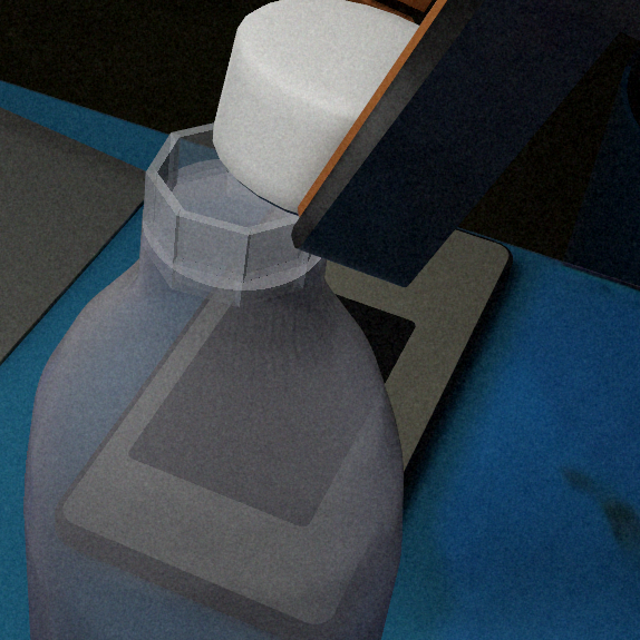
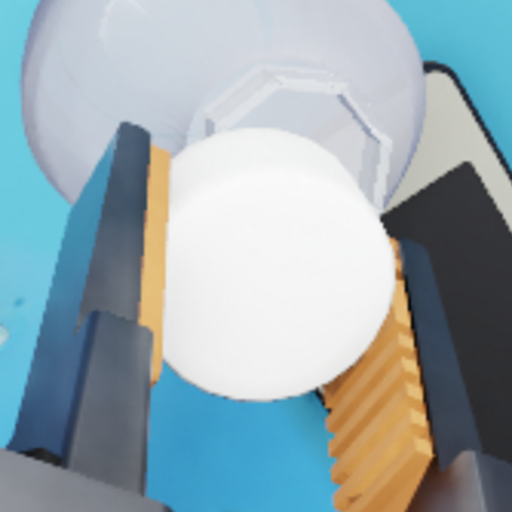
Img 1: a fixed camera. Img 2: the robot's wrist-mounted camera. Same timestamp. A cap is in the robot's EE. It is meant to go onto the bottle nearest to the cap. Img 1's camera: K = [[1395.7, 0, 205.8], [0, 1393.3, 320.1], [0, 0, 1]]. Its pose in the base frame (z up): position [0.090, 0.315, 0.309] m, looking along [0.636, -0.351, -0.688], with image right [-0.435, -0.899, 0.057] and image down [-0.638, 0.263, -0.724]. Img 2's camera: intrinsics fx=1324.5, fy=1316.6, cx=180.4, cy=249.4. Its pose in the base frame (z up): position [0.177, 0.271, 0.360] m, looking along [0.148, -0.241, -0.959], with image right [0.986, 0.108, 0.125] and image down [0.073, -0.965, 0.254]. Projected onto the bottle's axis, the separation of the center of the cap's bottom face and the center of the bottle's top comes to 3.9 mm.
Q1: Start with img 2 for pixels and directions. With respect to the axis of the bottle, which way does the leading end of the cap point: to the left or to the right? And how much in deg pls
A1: right, 1°
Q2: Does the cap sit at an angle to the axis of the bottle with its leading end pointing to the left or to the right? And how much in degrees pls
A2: right, 1°
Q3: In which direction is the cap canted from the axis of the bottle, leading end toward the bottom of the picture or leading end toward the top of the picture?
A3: up
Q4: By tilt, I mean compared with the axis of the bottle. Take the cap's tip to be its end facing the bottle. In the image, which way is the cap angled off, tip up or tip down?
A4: Tip up
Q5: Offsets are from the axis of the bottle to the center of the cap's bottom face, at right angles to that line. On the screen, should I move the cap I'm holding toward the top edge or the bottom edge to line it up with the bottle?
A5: top
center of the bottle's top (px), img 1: (240, 173)
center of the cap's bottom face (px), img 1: (325, 162)
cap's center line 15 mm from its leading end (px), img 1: (356, 60)
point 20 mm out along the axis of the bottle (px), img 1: (253, 41)
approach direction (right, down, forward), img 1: [-0.06, 0.72, 0.69]
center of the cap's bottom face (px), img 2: (247, 238)
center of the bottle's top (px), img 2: (299, 169)
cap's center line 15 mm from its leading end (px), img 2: (268, 290)
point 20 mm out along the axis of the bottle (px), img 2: (337, 204)
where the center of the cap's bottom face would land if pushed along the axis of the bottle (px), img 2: (242, 230)
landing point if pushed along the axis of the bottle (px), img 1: (321, 186)
